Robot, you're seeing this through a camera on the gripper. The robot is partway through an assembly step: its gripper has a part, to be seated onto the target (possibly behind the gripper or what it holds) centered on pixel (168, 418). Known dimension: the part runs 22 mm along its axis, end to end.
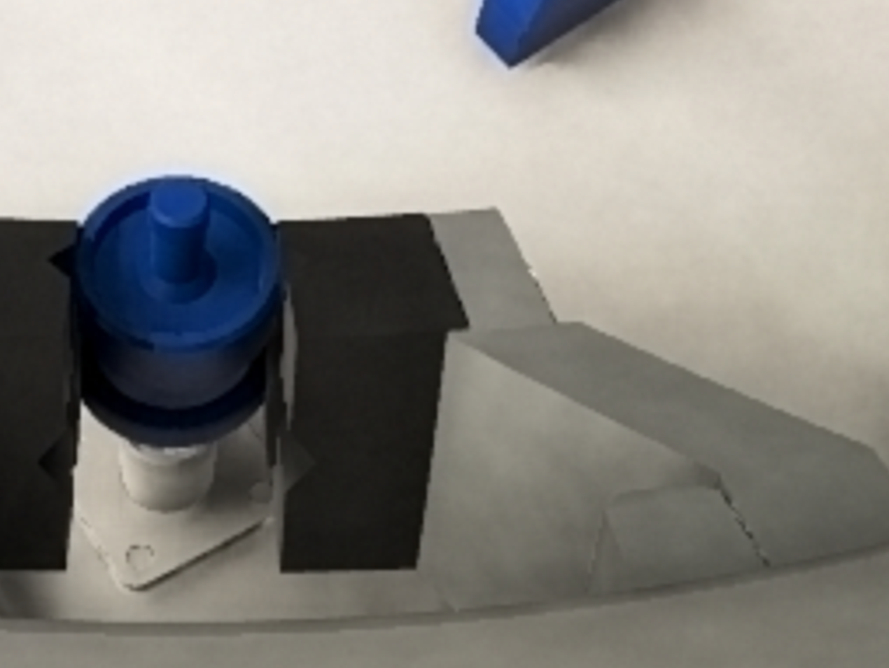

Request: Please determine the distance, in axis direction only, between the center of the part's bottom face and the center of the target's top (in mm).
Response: 17.9
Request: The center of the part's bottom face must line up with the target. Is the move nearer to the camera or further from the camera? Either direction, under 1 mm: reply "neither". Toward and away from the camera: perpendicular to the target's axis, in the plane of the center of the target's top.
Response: Further
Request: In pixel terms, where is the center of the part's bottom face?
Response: (173, 359)
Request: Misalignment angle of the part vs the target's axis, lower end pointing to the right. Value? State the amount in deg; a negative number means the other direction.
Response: -1
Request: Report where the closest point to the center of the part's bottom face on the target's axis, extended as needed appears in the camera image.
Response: (170, 337)
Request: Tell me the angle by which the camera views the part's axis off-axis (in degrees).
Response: 26
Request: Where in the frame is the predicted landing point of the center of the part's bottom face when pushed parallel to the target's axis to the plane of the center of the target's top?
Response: (170, 437)
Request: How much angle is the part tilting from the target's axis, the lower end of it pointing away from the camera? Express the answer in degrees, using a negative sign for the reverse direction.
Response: -5
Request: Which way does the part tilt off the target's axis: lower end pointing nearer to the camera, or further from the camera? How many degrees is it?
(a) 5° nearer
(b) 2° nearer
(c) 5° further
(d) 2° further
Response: a
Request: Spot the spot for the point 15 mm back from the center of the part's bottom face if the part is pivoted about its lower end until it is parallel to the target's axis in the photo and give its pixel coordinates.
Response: (175, 272)
